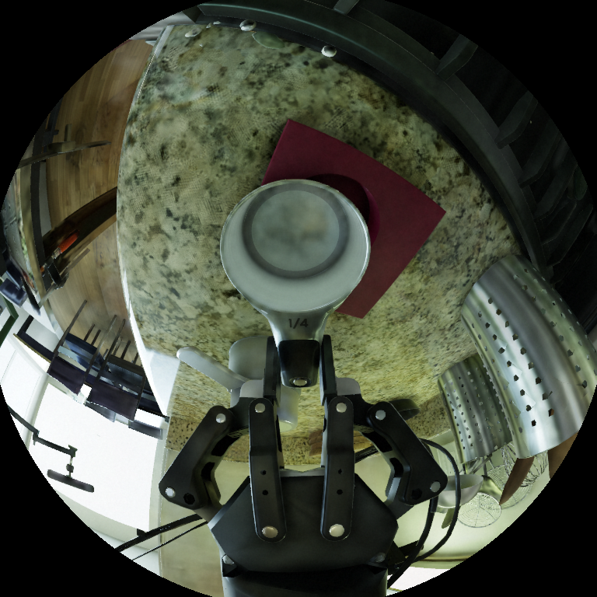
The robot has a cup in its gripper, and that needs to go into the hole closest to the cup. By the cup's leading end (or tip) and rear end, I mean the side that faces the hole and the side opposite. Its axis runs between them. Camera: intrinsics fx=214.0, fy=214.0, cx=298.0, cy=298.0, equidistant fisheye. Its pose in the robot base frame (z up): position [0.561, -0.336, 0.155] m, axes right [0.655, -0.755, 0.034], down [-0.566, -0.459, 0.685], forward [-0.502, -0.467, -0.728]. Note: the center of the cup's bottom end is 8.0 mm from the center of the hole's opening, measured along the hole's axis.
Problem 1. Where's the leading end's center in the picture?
(295,233)
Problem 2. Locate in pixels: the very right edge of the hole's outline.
(379,218)
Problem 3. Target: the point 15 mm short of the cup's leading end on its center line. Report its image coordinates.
(295,245)
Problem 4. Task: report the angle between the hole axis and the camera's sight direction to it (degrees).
25.8
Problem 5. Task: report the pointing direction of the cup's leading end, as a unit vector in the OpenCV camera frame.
[-0.01, -0.63, 0.78]
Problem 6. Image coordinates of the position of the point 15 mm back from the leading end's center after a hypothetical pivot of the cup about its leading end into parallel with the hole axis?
(296,248)
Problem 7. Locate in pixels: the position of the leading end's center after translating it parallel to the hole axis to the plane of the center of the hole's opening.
(295,226)
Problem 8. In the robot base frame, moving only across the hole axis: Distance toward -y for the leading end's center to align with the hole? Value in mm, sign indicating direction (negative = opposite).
13
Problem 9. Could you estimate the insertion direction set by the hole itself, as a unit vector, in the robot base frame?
[0.00, 0.00, -1.00]
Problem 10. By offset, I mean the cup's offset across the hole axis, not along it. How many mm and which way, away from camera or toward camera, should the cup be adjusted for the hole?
4 mm away from the camera.
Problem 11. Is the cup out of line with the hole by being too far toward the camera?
Yes
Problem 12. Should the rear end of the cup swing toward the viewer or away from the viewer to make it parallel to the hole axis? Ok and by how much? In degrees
4.5° away
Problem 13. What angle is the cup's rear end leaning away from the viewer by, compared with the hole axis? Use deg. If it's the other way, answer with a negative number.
-4.5
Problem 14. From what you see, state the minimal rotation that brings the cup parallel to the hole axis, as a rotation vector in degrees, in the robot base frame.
[4, -2, 0]
